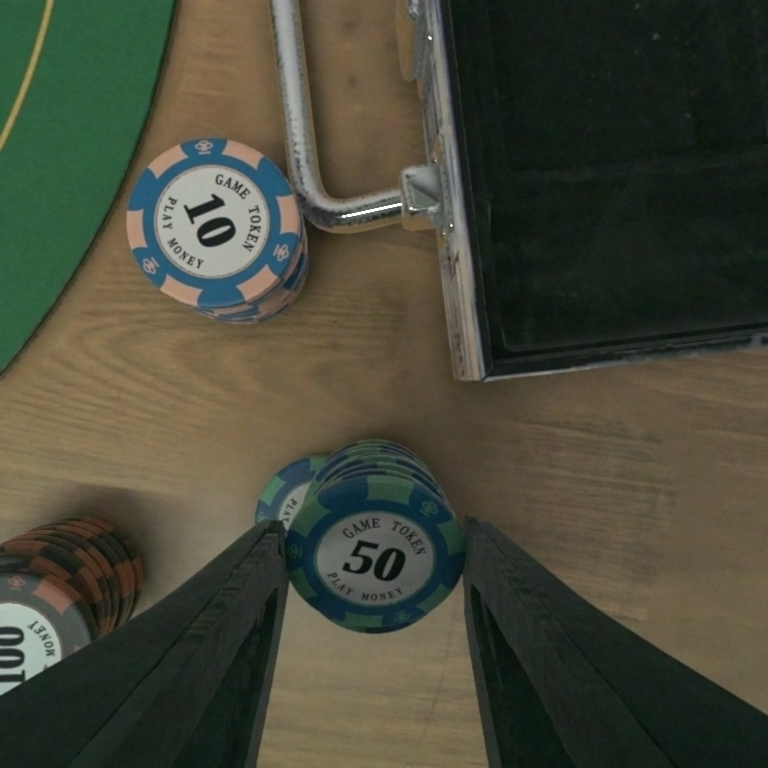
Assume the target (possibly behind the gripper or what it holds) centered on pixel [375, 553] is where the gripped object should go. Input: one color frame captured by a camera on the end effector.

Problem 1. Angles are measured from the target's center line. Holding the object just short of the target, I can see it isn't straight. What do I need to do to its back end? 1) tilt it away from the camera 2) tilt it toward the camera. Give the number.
2
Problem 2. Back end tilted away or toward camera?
away
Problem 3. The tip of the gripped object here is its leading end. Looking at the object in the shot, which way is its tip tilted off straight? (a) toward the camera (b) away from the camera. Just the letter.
a
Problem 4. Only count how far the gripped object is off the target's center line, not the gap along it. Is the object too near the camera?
Yes
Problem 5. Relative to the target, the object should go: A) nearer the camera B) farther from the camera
B
